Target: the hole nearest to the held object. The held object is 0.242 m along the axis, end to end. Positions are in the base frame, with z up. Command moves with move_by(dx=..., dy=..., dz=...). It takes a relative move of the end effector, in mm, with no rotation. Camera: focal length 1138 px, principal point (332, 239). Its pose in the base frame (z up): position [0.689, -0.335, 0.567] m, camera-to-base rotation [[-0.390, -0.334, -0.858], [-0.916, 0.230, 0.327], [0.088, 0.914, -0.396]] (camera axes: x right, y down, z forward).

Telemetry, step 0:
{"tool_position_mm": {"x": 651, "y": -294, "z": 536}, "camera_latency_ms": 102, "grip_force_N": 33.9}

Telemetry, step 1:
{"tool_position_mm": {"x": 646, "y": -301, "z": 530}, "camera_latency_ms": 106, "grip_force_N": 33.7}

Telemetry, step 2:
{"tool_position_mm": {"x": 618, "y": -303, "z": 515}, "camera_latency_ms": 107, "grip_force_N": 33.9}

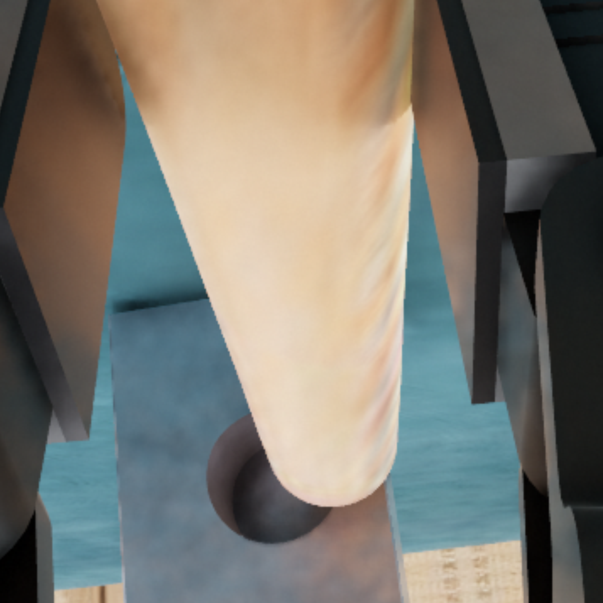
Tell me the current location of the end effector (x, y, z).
{"x": 618, "y": -303, "z": 515}

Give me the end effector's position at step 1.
{"x": 646, "y": -301, "z": 530}

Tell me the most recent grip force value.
33.9 N

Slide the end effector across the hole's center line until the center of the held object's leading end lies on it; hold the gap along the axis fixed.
move_by(dx=4, dy=12, dz=4)
